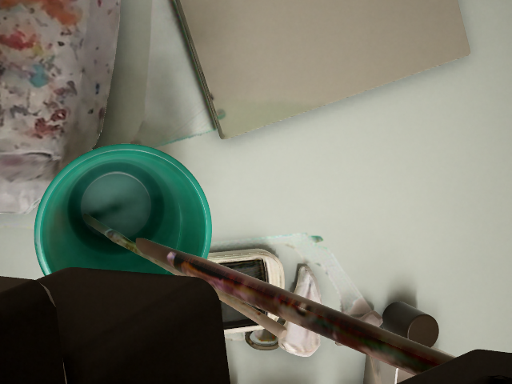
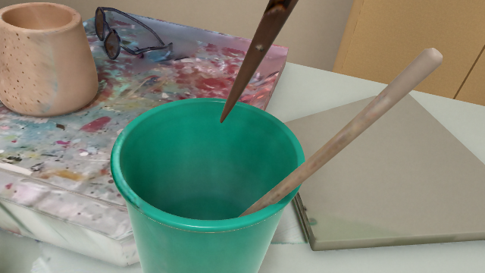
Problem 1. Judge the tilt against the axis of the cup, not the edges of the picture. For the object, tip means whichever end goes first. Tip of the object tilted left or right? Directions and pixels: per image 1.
Left
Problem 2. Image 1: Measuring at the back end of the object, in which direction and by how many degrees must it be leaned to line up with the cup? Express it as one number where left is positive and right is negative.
+18°
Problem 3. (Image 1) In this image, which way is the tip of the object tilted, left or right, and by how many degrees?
Left, 18 degrees
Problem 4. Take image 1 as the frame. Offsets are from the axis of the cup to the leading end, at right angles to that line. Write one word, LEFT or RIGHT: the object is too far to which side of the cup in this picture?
RIGHT
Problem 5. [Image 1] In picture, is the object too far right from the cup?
Yes
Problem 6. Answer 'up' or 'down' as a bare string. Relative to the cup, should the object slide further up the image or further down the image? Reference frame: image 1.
up
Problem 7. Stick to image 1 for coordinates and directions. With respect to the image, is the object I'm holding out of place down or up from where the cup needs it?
down
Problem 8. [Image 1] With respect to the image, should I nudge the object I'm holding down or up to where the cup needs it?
up
